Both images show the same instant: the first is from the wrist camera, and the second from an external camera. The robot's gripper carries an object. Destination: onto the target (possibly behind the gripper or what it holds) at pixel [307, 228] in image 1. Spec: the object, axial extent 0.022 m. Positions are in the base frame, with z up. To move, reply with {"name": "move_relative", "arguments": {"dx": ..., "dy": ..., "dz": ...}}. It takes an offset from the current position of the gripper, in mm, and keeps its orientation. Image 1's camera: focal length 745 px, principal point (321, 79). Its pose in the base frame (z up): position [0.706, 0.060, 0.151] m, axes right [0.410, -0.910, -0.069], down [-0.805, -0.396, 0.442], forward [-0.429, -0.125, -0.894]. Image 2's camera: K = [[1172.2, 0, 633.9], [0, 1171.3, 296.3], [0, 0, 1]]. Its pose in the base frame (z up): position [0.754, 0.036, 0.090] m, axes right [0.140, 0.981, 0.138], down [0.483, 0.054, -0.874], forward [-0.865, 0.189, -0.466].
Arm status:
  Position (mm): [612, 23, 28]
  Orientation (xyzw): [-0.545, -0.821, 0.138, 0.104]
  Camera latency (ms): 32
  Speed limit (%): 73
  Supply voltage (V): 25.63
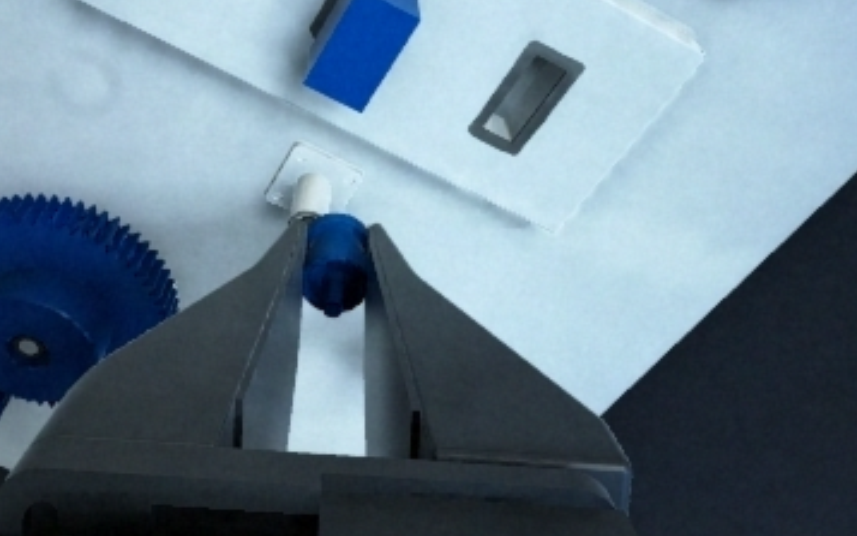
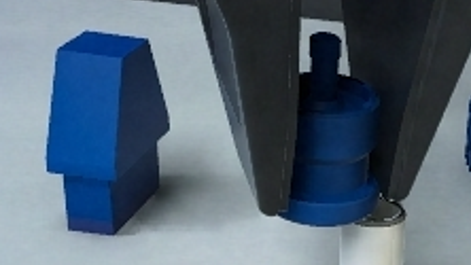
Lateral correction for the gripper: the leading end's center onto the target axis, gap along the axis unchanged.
{"name": "move_relative", "arguments": {"dx": -1, "dy": 7, "dz": 0}}
